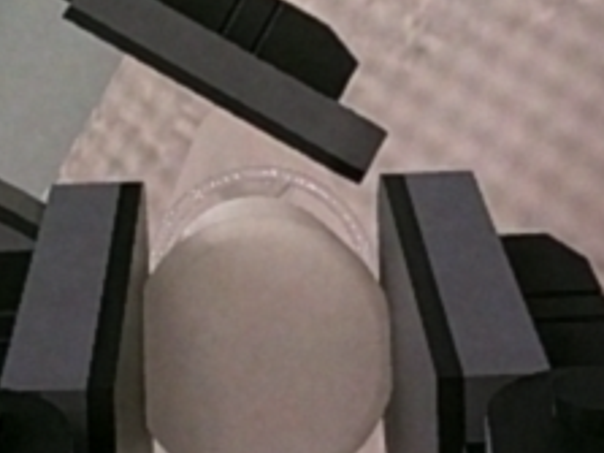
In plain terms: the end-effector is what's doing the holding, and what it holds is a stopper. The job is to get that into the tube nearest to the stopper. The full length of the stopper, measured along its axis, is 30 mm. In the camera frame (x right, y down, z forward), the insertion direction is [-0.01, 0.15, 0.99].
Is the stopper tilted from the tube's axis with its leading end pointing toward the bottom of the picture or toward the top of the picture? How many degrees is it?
up, 1°
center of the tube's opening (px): (260, 285)
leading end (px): (256, 293)
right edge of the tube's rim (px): (362, 284)
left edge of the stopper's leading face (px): (159, 293)
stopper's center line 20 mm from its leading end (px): (260, 332)
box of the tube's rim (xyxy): [159, 182, 361, 389]
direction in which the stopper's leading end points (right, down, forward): [-0.02, 0.12, 0.99]
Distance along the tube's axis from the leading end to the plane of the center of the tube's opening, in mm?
Can't tell exactly when looking along the axis: roughly 0 to 11 mm. A look from the side would help.
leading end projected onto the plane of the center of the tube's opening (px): (256, 285)
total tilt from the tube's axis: 1°
